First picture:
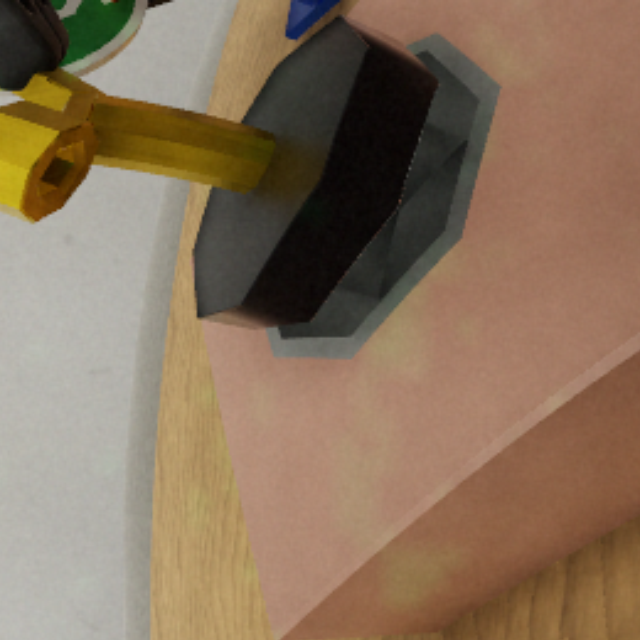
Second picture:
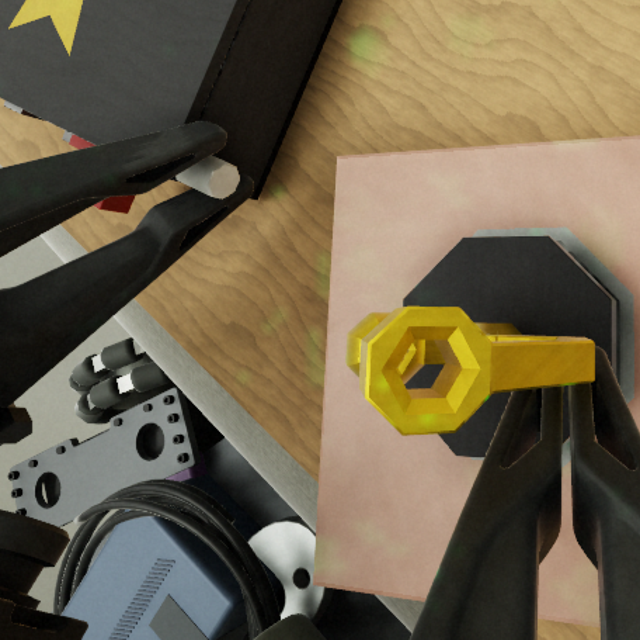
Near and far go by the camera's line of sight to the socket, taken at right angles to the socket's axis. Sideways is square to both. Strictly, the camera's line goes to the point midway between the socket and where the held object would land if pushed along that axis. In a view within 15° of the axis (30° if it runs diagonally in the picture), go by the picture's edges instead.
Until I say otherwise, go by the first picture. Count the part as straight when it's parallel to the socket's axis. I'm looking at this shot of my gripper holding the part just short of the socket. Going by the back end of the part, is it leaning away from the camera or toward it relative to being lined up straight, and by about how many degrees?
Away from the camera, 5°

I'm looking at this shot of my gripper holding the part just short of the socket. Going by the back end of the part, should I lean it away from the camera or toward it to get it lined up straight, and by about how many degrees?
Toward the camera, 5°
